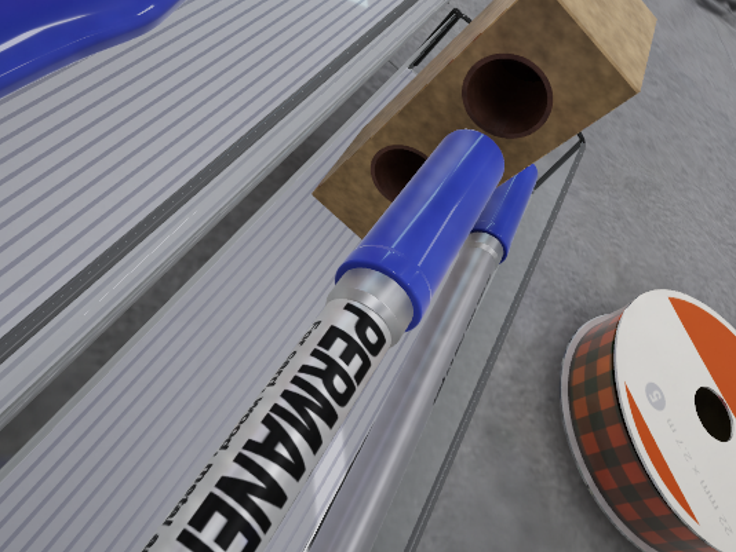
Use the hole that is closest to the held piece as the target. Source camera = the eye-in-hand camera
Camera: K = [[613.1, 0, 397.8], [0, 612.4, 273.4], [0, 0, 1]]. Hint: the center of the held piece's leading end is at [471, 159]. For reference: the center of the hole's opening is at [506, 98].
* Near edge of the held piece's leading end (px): [485, 133]
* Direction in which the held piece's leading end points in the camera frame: [0.43, -0.64, 0.64]
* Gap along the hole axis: 17.9 mm
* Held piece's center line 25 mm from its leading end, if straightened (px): [435, 228]
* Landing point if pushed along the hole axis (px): [493, 118]

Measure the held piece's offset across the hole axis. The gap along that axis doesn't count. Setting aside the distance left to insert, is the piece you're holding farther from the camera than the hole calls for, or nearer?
Farther

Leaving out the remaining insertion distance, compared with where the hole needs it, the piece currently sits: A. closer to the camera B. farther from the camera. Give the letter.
B

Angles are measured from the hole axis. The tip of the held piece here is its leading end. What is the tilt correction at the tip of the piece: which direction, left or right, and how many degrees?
Left, 4°

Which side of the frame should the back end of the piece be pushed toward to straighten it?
Right
